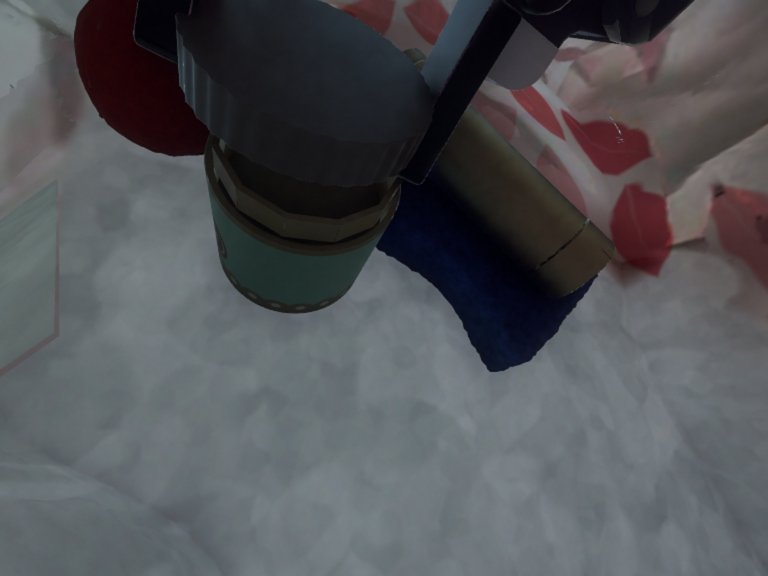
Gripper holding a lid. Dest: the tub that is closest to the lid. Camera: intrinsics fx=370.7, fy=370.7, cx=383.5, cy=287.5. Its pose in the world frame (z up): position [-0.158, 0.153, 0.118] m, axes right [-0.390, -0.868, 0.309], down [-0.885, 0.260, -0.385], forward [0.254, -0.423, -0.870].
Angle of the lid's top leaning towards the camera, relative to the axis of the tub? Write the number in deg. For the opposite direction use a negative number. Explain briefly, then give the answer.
Leading end at (310, 102)
10 mm back along its center line: (321, 55)
If it were straight, that would be at (317, 58)
The difference has a component of 5.8 px away from the camera
At about 3.48 px/mm, that's 5.8 / 3.48 = 1.7 mm
Its top leans asin(1.7 / 10) = 10° that way, so its leading end points towards the camera
Answer: -10
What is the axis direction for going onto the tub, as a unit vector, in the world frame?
[0.00, 0.00, -1.00]
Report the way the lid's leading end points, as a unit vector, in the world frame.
[-0.12, 0.13, -0.98]
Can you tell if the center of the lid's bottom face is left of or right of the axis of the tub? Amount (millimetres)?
2.6 mm left
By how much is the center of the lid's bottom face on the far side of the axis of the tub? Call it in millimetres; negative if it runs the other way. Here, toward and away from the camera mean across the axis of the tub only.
4.2
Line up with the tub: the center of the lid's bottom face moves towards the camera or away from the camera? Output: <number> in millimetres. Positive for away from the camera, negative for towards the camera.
-4.2
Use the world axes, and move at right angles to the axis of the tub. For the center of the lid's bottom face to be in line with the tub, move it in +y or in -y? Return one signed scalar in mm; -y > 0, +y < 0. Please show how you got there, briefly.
Move right ≈ 2.6 mm, along [-0.46, -0.89, 0.00]
Move away from the camera ≈ -4.2 mm, along [0.89, -0.46, 0.00]
y: 2.6 × -0.89 + -4.2 × -0.46 = -0.4 mm
Answer: 0.4
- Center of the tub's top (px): (315, 143)
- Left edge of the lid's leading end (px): (183, 56)
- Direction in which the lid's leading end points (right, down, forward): [-0.37, 0.52, 0.77]
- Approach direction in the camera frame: [-0.31, 0.39, 0.87]
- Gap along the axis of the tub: 6.8 mm
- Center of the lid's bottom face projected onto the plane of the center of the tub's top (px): (306, 127)
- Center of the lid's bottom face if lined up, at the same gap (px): (320, 120)
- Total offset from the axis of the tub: 4.9 mm
